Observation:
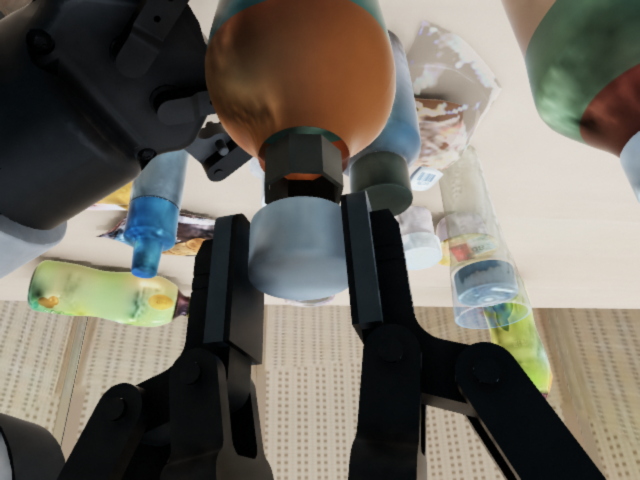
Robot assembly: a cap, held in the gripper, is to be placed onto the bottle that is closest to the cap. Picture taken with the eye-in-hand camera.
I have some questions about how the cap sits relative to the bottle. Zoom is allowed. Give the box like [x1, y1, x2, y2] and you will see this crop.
[210, 120, 390, 300]
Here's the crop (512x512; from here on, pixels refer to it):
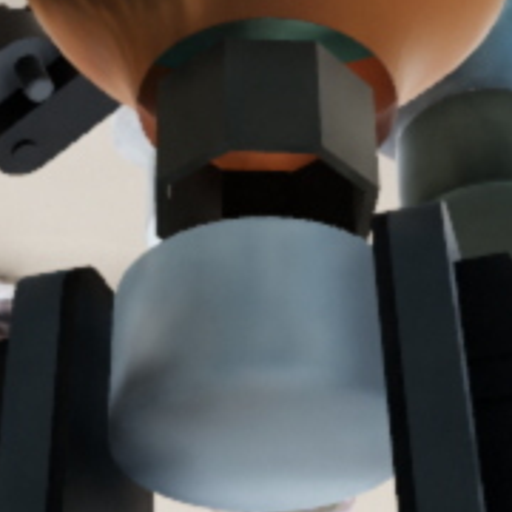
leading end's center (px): x=262, y=299
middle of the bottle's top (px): x=265, y=213
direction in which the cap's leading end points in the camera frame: [-0.04, -0.85, 0.52]
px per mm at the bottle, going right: 9.7
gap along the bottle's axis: 9.0 mm
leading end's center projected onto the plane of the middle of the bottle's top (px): x=260, y=227
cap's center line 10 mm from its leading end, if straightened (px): x=263, y=386
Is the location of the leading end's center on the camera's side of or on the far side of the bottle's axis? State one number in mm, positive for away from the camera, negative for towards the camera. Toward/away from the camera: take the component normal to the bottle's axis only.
2.3
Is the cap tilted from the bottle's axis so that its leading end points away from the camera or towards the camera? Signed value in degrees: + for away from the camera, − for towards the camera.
0
